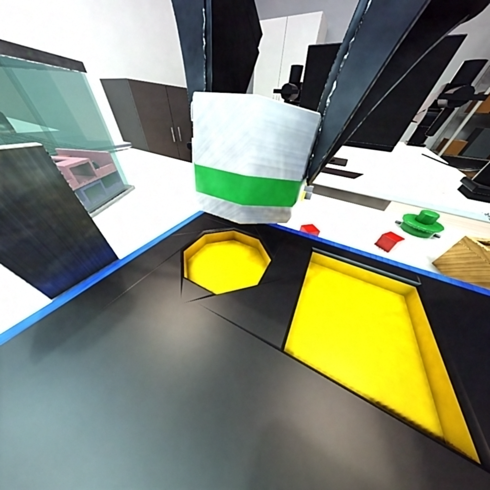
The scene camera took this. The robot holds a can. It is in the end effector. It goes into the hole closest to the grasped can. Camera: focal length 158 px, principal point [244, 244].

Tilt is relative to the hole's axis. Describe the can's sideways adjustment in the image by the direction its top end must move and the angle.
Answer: Left, 6°
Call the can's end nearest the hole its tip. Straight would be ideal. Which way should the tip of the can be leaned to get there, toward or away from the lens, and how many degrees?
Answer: Away from the lens, 9°
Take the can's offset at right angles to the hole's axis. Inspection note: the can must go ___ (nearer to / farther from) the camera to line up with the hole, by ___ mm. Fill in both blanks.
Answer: Nearer to, 3.1 mm
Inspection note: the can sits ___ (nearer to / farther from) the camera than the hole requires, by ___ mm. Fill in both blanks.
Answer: Farther from, 3.1 mm
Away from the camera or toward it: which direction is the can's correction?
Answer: Toward the camera.
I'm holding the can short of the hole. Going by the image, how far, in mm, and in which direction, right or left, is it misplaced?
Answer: 8.1 mm, right
